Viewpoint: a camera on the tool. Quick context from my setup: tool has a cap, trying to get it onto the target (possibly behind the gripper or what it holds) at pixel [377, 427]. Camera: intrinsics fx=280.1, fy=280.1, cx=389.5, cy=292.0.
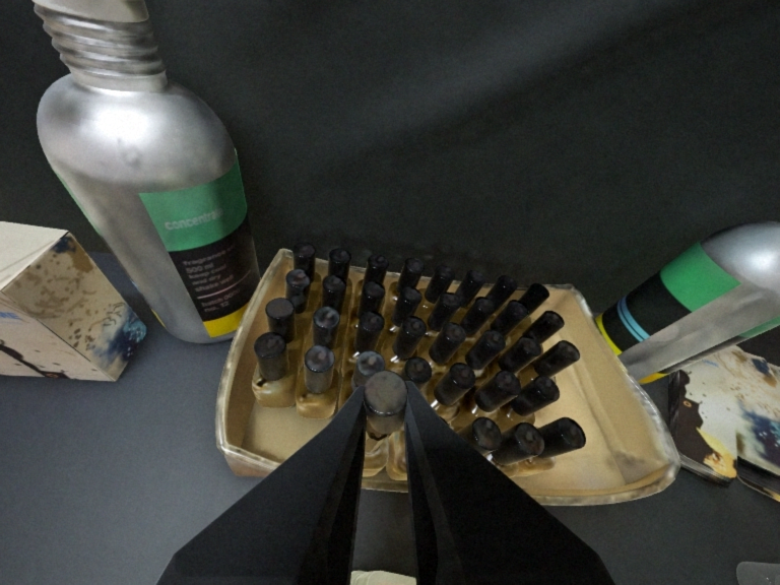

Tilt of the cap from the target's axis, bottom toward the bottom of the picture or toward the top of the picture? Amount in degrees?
Up, 3.5 degrees
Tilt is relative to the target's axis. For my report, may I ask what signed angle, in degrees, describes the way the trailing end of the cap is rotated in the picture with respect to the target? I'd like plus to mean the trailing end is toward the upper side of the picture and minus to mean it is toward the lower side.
-3.5°
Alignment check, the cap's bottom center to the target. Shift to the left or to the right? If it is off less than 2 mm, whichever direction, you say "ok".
ok
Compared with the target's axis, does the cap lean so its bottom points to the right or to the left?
Right
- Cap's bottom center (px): (386, 414)
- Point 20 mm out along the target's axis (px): (386, 413)
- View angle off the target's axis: 17.9 degrees
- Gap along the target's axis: 20 mm
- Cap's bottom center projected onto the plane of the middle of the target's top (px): (377, 427)
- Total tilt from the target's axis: 12.9 degrees
